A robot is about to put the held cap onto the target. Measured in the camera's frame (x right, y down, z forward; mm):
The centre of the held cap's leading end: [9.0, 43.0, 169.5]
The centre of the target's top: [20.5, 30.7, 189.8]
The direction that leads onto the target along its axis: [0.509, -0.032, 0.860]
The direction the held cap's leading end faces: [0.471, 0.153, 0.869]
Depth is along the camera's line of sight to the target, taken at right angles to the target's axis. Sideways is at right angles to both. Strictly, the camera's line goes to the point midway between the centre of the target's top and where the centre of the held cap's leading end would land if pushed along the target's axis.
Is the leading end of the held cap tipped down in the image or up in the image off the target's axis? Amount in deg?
Down, 8°
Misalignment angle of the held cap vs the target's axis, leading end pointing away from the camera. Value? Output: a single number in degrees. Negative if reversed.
+7
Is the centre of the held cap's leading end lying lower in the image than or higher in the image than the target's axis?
Lower
